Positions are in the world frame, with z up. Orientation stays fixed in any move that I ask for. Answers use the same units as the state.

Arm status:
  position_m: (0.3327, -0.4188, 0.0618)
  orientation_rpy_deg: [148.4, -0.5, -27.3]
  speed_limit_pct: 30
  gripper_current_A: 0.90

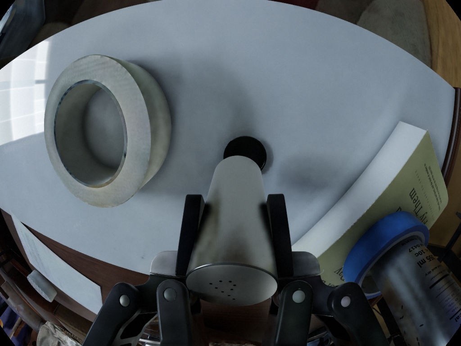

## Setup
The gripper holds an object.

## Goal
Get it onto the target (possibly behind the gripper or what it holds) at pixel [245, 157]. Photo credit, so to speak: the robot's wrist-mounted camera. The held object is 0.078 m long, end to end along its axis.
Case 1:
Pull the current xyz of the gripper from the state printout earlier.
(0.3327, -0.4188, 0.0618)
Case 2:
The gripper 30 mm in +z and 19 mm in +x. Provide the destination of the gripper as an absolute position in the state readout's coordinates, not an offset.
(0.3517, -0.4188, 0.0918)
